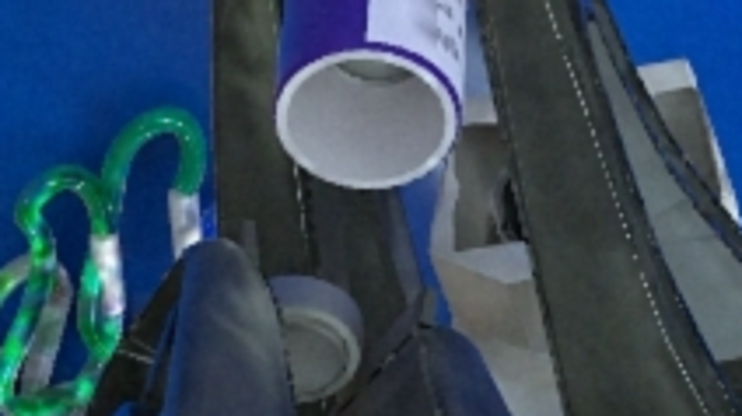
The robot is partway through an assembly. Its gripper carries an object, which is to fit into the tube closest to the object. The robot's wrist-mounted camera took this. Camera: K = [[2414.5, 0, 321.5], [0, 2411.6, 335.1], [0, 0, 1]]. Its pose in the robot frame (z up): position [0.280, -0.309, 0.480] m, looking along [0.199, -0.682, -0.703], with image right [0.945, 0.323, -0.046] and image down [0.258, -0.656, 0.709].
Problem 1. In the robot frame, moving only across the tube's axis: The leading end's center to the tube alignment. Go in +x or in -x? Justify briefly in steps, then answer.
Move right ≈ 3.9 mm, along [0.96, 0.28, 0.00]
Move away from the camera ≈ -3.1 mm, along [0.28, -0.96, 0.00]
x: 3.9 × 0.96 + -3.1 × 0.28 = 2.9 mm
Final answer: +x
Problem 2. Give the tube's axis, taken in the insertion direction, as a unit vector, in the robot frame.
[0.00, 0.00, -1.00]
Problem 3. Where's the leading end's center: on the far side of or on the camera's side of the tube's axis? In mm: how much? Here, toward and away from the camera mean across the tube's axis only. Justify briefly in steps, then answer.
Leading end at [293, 323], tube at [366, 120]
Gap along the axis ≈ 16.7 mm
Pushed straight in, it lands at [306, 151]
Its miss has a component of 34.7 px away from the camera
Scale that way ≈ 11.22 px/mm
Offset = 34.7 / 11.22 = 3.1 mm
Final answer: far side, 3.1 mm
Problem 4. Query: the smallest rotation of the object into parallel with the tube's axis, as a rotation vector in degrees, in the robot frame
[4, -2, 0]
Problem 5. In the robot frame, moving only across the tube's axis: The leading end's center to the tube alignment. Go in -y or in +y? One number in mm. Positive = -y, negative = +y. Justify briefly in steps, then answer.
Move right ≈ 3.9 mm, along [0.96, 0.28, 0.00]
Move away from the camera ≈ -3.1 mm, along [0.28, -0.96, 0.00]
y: 3.9 × 0.28 + -3.1 × -0.96 = 4.1 mm
Final answer: -4.1
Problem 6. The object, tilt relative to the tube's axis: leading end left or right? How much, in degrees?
left, 3°
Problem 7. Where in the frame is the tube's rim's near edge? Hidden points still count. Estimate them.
[370, 57]
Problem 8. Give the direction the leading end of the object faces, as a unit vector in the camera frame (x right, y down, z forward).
[-0.01, -0.68, 0.74]
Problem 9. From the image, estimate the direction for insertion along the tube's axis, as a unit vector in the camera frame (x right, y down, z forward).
[0.05, -0.71, 0.70]
